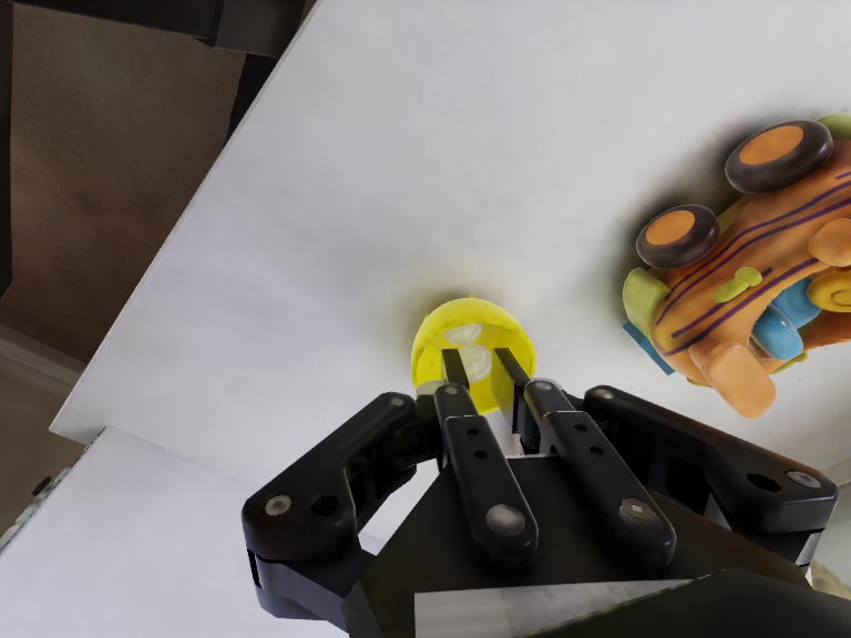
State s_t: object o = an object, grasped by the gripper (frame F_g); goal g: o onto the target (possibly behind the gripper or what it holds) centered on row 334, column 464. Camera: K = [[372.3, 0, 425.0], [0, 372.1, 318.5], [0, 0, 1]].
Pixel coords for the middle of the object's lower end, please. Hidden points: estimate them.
(471, 360)
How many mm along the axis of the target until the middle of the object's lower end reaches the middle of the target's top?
19.5 mm
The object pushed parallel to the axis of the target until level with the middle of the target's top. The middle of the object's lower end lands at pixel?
(464, 336)
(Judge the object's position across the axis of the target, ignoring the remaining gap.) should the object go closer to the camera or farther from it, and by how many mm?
closer to the camera, 1.6 mm
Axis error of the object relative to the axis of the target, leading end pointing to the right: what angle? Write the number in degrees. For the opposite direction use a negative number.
0
